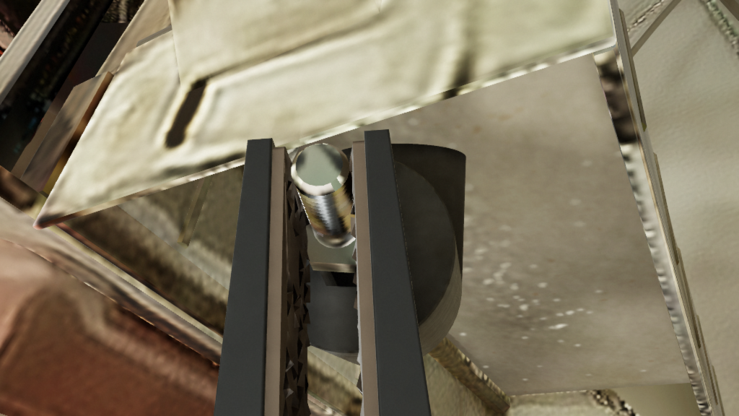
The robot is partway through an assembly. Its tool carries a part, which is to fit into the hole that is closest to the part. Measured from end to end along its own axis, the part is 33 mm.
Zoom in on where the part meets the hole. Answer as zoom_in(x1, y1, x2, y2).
zoom_in(200, 120, 440, 360)
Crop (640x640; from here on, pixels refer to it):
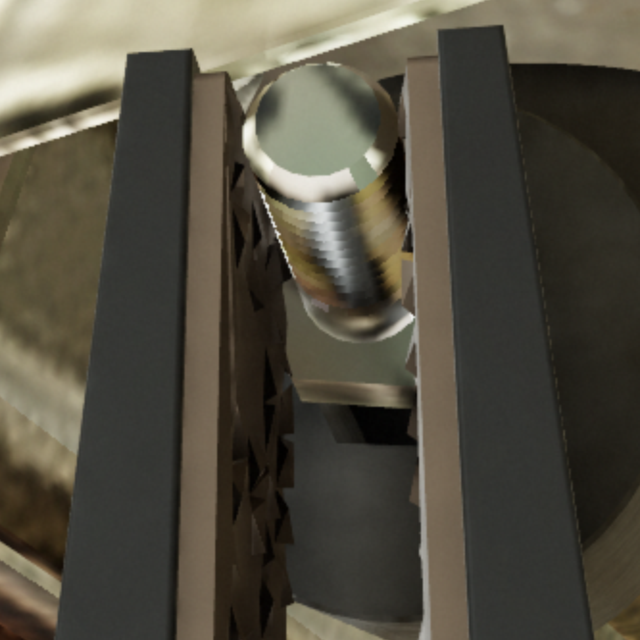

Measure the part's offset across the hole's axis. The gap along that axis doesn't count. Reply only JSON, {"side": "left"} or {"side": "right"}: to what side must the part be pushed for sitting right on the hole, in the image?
{"side": "right"}

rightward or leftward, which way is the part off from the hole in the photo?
leftward

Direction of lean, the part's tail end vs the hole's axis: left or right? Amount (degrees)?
right, 7 degrees

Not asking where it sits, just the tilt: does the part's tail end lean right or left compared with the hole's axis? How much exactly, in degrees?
right, 7 degrees

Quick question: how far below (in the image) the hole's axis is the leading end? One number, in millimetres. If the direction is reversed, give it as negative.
-0.2

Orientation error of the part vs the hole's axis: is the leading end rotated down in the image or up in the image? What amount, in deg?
down, 4 degrees

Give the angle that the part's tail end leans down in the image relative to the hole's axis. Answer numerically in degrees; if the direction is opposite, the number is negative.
-4
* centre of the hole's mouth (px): (404, 341)
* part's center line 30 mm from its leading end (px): (324, 144)
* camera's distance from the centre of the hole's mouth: 13.8 cm
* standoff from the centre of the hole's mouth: 8.1 mm
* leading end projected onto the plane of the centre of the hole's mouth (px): (393, 339)
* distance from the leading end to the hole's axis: 1.0 mm
